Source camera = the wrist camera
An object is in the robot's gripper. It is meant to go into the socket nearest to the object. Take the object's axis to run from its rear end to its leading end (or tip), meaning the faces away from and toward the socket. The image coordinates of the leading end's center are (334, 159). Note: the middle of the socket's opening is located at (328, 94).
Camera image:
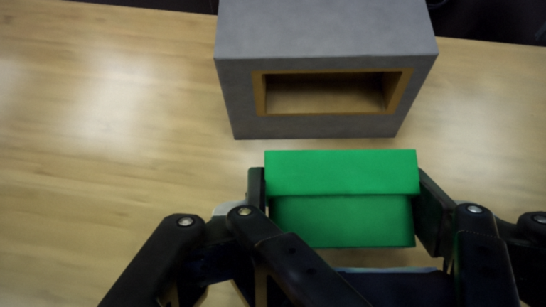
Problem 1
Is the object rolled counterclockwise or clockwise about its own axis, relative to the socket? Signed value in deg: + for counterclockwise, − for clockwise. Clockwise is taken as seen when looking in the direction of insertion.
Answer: -3

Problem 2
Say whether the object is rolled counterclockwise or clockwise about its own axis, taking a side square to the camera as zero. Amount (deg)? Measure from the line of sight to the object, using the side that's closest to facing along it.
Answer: Clockwise, 11°

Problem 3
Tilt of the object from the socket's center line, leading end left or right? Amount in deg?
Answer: Right, 1°

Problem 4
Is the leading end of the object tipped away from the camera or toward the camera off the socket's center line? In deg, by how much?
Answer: Toward, 11°

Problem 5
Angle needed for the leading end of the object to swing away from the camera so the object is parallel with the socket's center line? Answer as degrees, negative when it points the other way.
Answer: 11

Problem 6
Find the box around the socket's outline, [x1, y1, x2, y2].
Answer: [261, 71, 403, 113]

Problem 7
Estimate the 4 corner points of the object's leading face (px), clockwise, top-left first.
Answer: (264, 150), (416, 148), (391, 167), (264, 168)

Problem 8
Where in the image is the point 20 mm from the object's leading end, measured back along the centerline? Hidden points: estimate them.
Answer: (336, 203)

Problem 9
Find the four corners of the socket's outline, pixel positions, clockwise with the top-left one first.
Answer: (261, 73), (403, 71), (385, 111), (265, 113)

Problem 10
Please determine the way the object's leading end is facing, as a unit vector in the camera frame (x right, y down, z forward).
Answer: [-0.01, -0.96, 0.28]

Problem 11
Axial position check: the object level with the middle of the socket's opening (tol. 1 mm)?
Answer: No

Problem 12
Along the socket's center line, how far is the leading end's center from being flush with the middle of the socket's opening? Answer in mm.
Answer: 36 mm

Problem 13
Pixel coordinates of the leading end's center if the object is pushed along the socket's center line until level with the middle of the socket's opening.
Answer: (328, 94)

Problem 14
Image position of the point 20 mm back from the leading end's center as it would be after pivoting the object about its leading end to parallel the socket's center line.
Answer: (337, 201)
